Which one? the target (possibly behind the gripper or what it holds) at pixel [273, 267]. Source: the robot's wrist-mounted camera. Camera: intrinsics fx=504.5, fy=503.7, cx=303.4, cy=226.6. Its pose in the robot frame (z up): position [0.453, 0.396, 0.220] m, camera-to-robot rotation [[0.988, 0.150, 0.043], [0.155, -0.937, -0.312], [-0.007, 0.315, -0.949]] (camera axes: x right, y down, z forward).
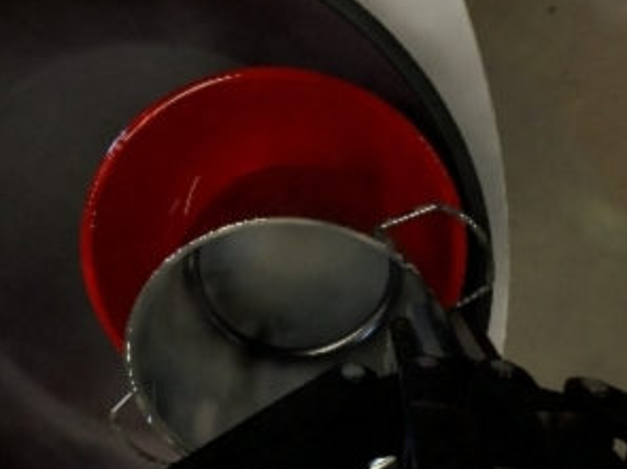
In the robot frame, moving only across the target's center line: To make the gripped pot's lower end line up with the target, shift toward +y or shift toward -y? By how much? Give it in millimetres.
-y, 2.7 mm
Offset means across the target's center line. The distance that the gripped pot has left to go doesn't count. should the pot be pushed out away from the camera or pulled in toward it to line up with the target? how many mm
pushed out away from the camera, 2.4 mm
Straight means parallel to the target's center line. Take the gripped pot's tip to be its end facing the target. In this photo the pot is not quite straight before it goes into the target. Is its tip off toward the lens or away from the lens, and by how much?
Toward the lens, 3°
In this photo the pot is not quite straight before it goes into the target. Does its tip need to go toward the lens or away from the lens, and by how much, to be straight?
Away from the lens, 3°
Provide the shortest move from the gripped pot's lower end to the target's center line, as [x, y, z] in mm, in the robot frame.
[-8.7, -2.7, 0.0]
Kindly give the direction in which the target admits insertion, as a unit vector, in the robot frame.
[0.00, 0.00, -1.00]
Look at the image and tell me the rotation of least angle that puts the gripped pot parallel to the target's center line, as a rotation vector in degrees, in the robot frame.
[-3, 0, 0]
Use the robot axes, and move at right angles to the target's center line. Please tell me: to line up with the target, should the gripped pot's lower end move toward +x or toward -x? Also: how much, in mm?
-x, 8.7 mm
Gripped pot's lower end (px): (294, 267)
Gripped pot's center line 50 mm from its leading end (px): (289, 336)
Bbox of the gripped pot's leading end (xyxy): [190, 167, 398, 354]
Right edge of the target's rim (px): (451, 287)
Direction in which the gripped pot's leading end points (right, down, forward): [0.01, -0.36, 0.93]
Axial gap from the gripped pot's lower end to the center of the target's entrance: 3.5 mm
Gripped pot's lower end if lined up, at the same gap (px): (272, 270)
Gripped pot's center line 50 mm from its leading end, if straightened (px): (290, 329)
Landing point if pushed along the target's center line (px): (294, 264)
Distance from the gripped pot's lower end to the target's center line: 9.1 mm
